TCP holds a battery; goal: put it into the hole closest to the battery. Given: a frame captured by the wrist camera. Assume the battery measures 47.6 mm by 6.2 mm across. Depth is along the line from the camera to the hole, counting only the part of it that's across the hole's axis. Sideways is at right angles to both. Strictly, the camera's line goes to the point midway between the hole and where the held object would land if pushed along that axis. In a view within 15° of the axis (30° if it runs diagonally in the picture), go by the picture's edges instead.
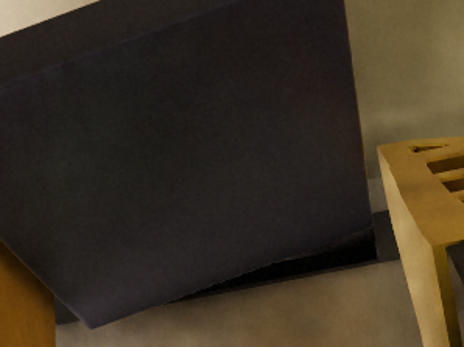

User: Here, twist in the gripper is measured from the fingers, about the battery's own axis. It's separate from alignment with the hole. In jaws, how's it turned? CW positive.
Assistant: -9°
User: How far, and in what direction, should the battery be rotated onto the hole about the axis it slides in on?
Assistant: 10 degrees clockwise
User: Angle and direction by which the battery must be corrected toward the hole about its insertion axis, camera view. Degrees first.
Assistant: 10° clockwise
